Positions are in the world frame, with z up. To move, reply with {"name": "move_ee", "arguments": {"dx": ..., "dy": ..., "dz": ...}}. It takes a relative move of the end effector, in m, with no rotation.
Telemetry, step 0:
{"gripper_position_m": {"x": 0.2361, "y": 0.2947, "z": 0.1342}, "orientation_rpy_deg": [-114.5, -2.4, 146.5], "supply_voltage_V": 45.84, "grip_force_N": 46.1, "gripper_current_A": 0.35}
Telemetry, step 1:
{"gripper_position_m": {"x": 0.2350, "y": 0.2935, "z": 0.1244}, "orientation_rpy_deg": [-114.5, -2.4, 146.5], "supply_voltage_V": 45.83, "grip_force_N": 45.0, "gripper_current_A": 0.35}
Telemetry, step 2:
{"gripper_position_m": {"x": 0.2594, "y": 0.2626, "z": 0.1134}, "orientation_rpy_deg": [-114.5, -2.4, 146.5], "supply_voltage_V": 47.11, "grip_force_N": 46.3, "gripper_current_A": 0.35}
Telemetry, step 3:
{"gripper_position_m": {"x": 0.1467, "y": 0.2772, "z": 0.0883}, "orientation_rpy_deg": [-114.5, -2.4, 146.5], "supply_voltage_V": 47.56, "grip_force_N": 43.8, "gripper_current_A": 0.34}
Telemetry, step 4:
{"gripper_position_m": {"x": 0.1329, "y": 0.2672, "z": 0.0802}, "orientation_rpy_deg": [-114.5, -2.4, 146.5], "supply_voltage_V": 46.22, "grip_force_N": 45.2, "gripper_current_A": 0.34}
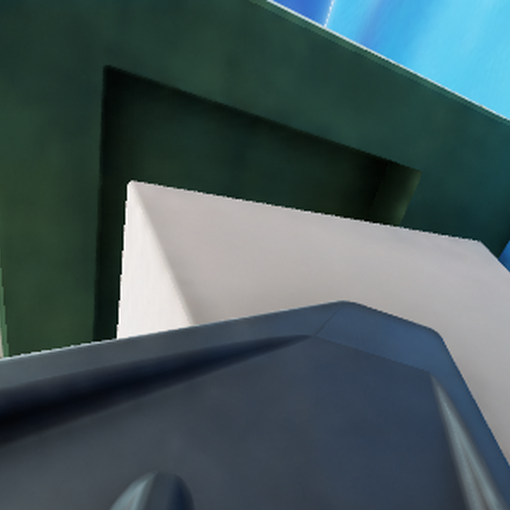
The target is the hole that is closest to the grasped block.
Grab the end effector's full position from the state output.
{"x": 0.1329, "y": 0.2672, "z": 0.0802}
